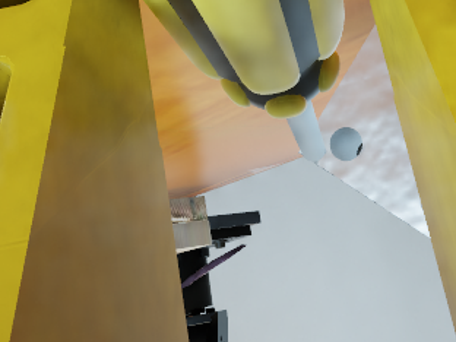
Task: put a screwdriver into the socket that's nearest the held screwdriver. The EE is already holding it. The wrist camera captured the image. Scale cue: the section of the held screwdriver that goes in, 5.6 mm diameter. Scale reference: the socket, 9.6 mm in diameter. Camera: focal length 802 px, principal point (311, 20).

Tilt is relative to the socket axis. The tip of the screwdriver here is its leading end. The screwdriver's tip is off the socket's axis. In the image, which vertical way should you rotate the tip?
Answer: Up

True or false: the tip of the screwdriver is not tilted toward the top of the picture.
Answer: True

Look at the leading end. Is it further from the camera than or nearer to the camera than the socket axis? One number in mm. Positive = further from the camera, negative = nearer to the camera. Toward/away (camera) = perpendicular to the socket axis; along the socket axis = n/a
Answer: -2.8

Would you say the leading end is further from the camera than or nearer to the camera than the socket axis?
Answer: Nearer

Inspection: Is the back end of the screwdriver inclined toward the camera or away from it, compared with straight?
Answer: The back end is inclined 10° toward the camera.

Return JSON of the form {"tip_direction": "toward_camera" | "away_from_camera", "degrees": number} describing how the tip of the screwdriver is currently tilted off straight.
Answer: {"tip_direction": "away_from_camera", "degrees": 10}
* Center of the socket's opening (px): (346, 144)
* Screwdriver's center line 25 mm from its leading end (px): (309, 138)
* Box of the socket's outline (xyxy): [329, 126, 362, 161]
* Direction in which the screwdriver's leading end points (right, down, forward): [0.08, 0.34, 0.94]
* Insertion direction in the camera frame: [0.29, 0.25, 0.92]
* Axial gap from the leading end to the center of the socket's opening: 29.7 mm
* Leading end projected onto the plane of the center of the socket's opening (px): (347, 169)
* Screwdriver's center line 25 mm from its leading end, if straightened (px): (284, 149)
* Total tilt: 14°
